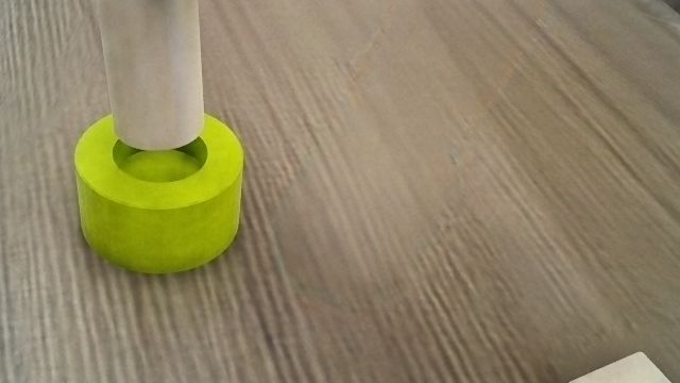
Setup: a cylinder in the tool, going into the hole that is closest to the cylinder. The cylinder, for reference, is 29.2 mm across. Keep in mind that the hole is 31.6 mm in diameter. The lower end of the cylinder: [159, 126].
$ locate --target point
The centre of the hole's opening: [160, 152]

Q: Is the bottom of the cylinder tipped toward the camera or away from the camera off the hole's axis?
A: Toward

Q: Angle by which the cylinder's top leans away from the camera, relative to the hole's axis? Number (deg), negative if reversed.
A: +4

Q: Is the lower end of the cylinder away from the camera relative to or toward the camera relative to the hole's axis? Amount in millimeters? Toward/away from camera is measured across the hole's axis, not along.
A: 0.3 mm toward

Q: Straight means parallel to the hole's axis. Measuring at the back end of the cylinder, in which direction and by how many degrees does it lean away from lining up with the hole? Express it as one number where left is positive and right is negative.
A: +4°

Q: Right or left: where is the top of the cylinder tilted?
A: left

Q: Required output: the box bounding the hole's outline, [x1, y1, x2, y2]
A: [112, 124, 207, 182]

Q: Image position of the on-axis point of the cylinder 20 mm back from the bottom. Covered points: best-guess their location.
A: [154, 73]

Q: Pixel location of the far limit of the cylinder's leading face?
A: [159, 102]

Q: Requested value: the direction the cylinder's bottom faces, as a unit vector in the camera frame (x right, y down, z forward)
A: [-0.06, 0.79, 0.62]

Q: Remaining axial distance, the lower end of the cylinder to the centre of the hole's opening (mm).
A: 11.2 mm

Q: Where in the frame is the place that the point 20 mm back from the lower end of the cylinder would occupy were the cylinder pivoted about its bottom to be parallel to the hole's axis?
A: [159, 75]

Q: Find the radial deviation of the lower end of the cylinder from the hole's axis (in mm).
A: 0.4
